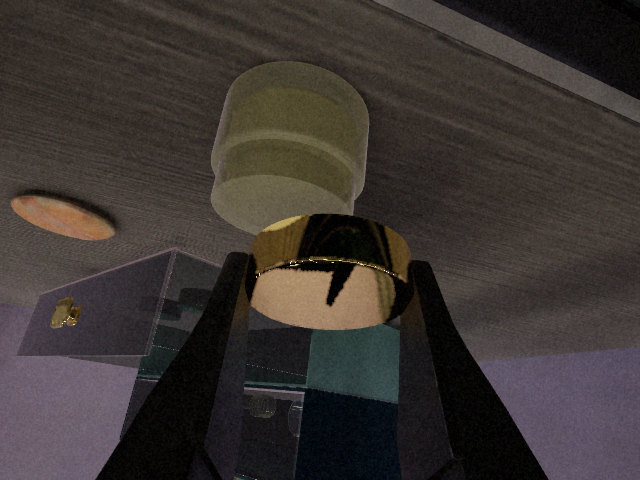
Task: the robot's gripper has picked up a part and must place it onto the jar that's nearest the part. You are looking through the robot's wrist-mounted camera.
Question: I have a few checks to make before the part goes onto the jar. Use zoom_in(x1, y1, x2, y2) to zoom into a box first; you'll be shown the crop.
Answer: zoom_in(100, 20, 450, 370)
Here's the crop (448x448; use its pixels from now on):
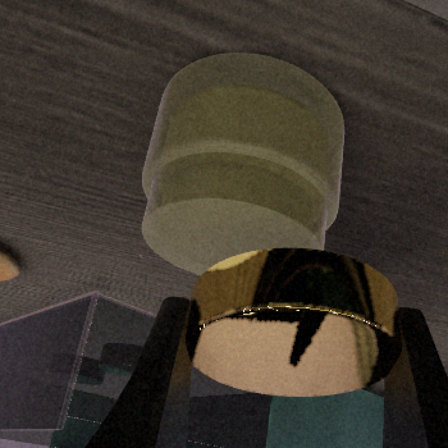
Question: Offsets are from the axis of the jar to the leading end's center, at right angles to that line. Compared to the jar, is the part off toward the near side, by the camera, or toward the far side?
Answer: Toward the far side, 7.6 mm.
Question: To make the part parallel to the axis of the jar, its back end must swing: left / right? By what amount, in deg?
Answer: left, 3°
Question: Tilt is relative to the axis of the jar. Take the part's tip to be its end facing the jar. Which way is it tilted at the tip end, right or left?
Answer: left
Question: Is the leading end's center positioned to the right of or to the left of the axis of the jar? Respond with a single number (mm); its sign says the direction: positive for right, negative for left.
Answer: 18.3
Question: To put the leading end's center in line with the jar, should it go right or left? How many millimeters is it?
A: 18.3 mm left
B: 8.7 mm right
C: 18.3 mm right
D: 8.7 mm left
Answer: A
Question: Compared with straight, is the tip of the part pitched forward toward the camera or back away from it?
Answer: The tip is pitched back away from the camera.
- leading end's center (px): (293, 307)
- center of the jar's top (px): (232, 248)
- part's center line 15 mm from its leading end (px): (292, 358)
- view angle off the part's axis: 61°
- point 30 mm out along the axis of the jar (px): (214, 359)
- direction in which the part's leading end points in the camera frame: [0.04, -0.85, 0.53]
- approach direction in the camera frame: [0.11, -0.91, 0.39]
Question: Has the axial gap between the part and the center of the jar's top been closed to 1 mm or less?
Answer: no
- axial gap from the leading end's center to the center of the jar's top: 11.2 mm
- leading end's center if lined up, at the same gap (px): (226, 287)
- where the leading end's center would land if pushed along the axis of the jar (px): (298, 269)
